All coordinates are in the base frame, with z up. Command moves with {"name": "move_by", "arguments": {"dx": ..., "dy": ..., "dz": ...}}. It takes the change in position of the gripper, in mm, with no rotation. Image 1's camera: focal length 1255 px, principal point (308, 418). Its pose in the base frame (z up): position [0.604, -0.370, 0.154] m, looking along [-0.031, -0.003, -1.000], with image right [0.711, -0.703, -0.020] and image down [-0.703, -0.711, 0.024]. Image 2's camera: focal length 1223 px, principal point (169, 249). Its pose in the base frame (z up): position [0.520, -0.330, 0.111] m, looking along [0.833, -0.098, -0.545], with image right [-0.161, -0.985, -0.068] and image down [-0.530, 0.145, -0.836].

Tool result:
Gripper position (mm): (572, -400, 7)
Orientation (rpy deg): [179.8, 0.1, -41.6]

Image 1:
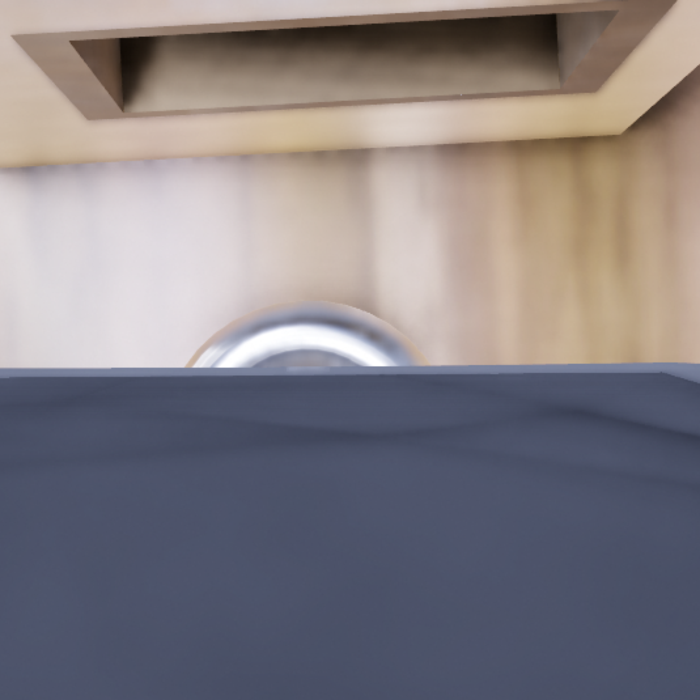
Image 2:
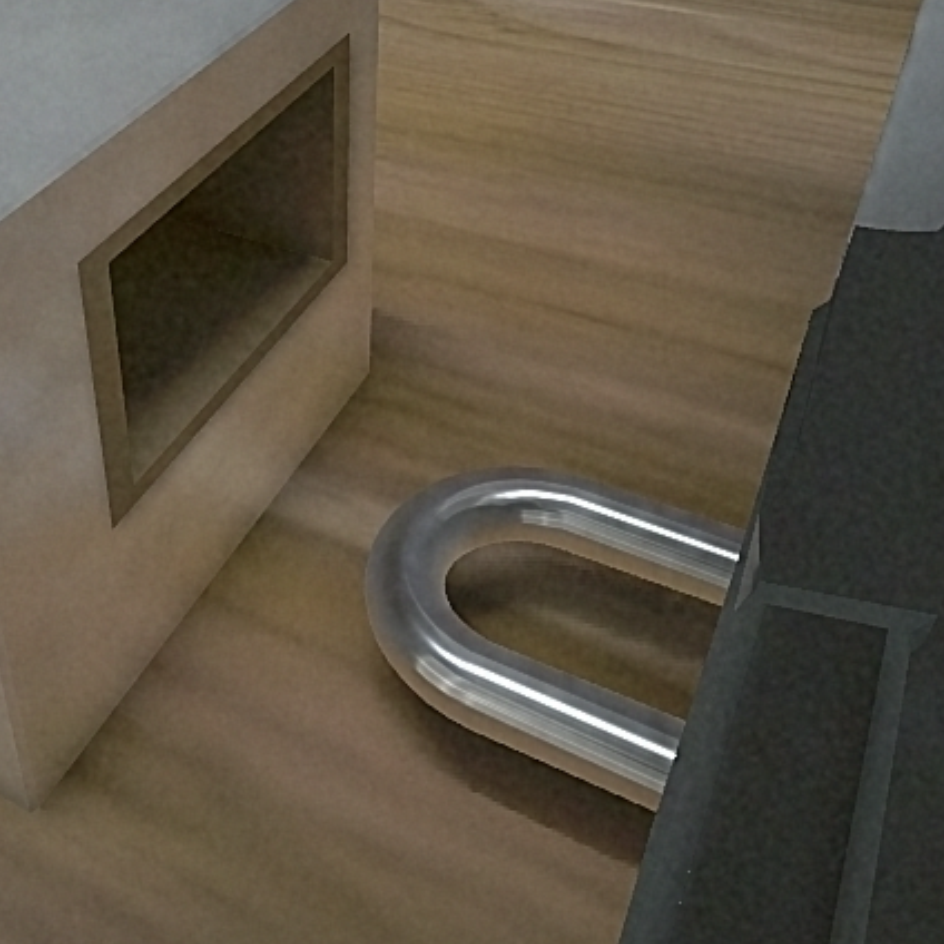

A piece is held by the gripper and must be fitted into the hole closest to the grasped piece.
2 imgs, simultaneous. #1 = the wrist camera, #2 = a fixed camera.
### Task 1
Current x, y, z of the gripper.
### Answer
(572, -400, 7)
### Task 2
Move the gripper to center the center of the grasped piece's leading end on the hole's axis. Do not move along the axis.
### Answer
{"name": "move_by", "arguments": {"dx": 4, "dy": -4, "dz": 26}}
